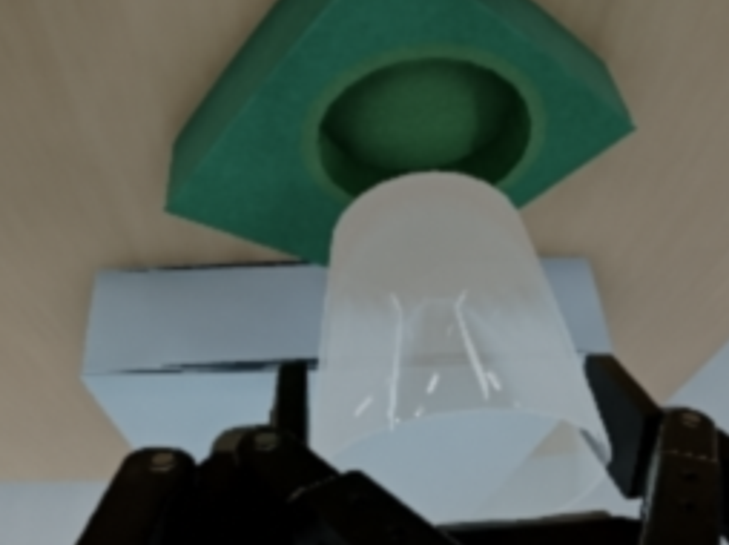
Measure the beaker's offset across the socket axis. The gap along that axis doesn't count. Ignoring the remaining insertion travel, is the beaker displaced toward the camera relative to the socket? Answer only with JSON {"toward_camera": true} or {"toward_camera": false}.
{"toward_camera": false}
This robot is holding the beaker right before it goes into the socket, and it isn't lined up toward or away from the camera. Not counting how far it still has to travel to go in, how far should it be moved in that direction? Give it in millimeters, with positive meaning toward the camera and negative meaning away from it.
+21.1 mm
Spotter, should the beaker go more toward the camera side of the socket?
Yes
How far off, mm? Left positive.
4.7 mm
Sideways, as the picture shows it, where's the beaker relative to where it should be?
Too far left
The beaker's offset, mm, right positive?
-4.7 mm
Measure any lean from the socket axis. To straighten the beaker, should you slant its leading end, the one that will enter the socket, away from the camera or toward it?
toward
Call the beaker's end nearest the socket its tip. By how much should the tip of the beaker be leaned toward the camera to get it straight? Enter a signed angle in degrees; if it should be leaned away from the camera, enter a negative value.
10°
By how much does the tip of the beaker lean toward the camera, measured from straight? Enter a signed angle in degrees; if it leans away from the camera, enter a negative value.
-10°
